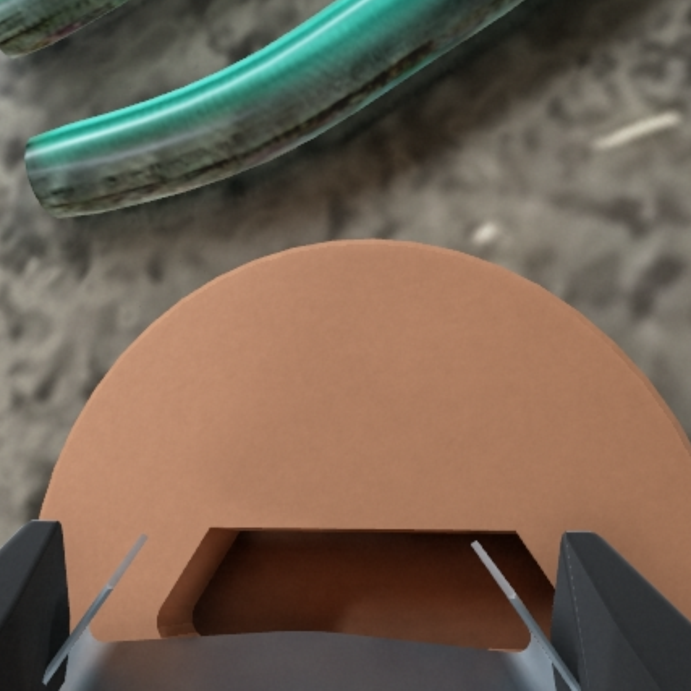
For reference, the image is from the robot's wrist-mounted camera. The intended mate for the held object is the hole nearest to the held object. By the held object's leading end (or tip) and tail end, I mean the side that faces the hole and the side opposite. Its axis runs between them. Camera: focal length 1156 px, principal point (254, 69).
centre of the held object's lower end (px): (308, 595)
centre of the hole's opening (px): (359, 589)
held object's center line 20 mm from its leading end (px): (309, 652)
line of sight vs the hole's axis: 9 deg
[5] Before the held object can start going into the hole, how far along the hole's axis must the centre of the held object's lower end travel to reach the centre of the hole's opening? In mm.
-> Can't tell exactly from nearly end-on: roughly 9 to 25 mm. A look from the side would settle it.
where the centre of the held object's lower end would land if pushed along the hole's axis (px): (334, 592)
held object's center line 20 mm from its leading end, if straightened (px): (262, 600)
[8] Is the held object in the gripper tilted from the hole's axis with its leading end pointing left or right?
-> left
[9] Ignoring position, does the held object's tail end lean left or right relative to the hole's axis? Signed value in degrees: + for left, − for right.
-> -11
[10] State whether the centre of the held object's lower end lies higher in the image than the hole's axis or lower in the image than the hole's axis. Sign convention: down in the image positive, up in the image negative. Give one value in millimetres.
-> 0.4
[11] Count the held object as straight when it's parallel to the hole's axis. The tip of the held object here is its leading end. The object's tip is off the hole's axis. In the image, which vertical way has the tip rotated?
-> Up
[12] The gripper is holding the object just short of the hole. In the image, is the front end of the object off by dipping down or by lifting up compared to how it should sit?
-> up
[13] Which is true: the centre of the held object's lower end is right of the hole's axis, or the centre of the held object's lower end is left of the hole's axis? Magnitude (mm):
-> left, 2.8 mm
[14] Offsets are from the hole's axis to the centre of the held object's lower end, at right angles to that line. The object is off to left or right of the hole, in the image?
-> Left
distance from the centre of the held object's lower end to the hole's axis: 2.9 mm
